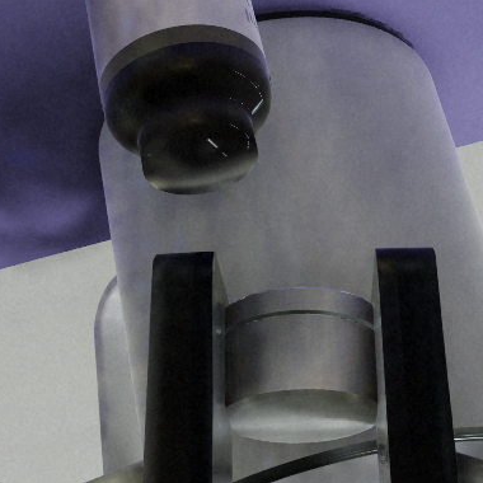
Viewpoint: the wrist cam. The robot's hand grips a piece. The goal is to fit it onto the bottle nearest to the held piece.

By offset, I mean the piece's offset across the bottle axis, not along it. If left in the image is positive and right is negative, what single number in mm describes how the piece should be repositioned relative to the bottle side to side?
+8.3 mm
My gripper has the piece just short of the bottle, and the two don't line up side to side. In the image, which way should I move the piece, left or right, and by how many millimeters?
Left, 8.3 mm
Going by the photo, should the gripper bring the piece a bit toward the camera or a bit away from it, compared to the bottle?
A bit toward the camera, 5.0 mm.
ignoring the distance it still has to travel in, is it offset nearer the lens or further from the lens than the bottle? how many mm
further from the lens, 5.0 mm
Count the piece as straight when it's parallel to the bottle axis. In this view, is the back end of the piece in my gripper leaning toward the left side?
Yes
